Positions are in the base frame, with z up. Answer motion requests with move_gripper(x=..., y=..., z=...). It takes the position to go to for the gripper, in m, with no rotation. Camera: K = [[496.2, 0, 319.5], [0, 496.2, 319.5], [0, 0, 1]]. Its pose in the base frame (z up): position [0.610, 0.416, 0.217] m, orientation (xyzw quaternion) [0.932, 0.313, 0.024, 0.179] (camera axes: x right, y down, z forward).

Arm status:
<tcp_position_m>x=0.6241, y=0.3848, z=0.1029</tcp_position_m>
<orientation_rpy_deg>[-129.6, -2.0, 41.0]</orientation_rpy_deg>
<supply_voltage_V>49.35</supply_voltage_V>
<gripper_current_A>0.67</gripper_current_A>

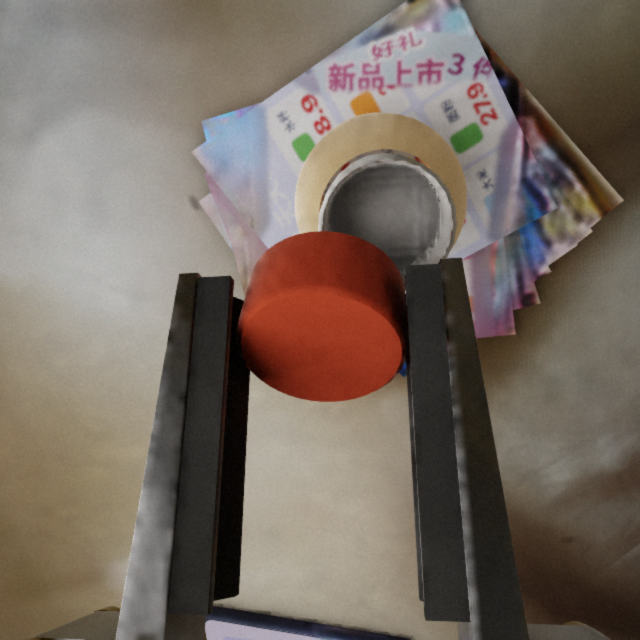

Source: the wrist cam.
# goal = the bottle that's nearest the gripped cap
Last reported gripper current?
0.67 A
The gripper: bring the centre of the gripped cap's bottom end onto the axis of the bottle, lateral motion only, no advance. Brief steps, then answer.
Now at x=0.6241, y=0.3848, z=0.1029
Move by x=0.0026, y=0.0221, z=0.0000
x: 0.6241 + 0.0026 = 0.6267
y: 0.3848 + 0.0221 = 0.4069
z: 0.1029 + 0.0000 = 0.1029
Answer: move_gripper(x=0.6267, y=0.4069, z=0.1029)
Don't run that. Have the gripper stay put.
move_gripper(x=0.6241, y=0.3848, z=0.1029)
